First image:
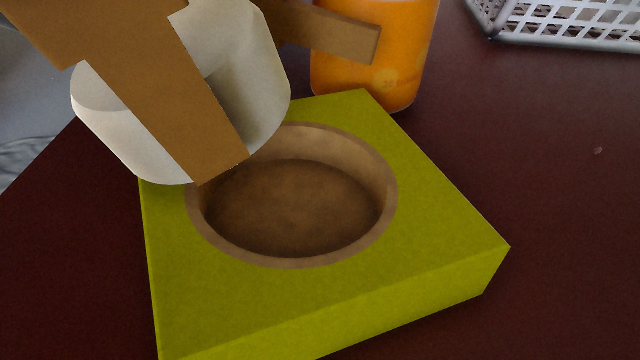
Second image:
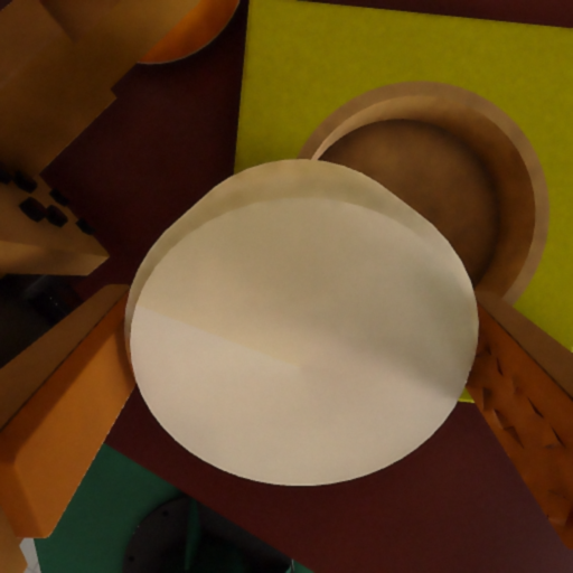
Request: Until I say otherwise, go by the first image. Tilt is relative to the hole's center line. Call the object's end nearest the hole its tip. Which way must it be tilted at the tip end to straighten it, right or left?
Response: left

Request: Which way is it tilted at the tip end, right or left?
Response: right

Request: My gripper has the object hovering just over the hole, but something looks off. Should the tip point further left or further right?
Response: Further left.

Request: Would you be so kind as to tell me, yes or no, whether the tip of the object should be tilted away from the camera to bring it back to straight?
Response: No

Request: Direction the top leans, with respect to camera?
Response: Toward the camera.

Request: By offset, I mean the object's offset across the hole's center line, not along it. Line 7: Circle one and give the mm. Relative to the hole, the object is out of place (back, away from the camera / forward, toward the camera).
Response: Back, away from the camera, 19.9 mm

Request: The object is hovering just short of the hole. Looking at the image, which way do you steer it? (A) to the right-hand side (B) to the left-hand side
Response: A
